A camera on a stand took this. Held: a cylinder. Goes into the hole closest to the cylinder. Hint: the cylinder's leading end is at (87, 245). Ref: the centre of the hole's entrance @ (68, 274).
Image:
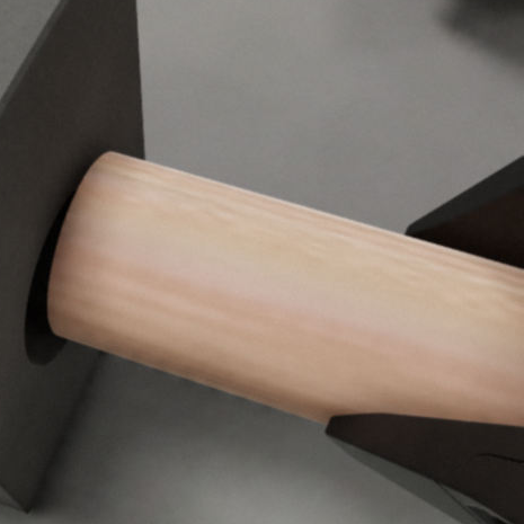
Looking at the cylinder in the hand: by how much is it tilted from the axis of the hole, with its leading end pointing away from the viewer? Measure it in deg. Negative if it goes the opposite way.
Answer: -1
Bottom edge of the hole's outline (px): (40, 366)
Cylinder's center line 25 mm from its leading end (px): (190, 277)
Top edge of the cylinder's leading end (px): (115, 153)
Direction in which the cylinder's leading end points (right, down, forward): [-0.94, -0.30, 0.15]
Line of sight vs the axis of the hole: 73°
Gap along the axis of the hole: 2.4 mm
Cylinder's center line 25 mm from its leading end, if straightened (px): (190, 276)
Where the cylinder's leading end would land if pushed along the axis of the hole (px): (77, 242)
